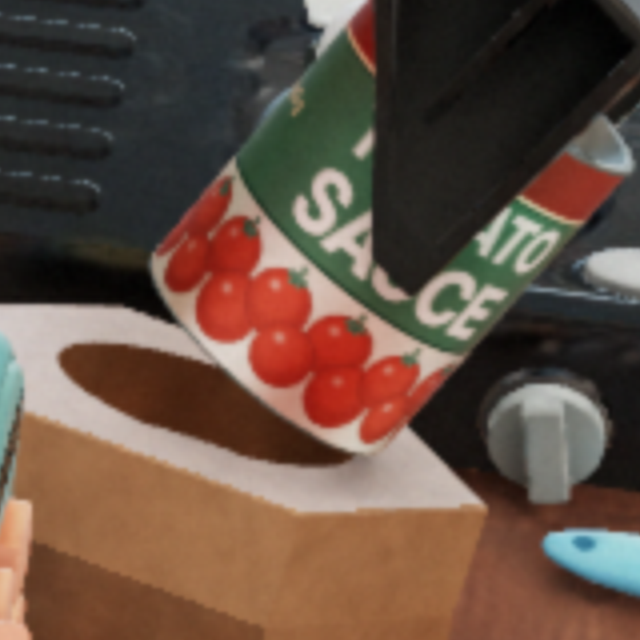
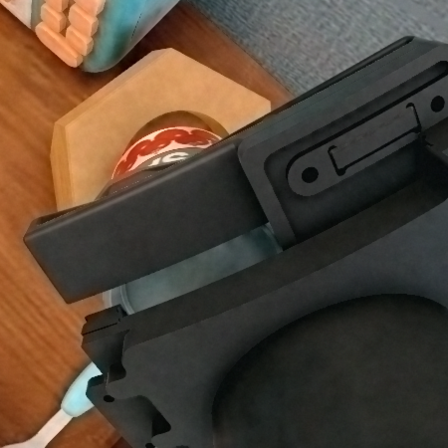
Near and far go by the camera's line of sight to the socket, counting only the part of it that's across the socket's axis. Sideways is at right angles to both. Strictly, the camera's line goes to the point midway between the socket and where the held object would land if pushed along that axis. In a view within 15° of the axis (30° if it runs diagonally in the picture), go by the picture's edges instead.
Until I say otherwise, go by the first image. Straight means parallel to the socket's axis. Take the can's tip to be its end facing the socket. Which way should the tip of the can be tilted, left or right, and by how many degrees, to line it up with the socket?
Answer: Right, 21 degrees
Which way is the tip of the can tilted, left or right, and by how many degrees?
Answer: Left, 21 degrees
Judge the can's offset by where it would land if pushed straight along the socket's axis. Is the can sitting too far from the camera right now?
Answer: No
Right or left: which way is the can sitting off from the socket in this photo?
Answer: right
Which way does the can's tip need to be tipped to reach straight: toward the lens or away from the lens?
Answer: Toward the lens, by 4°.
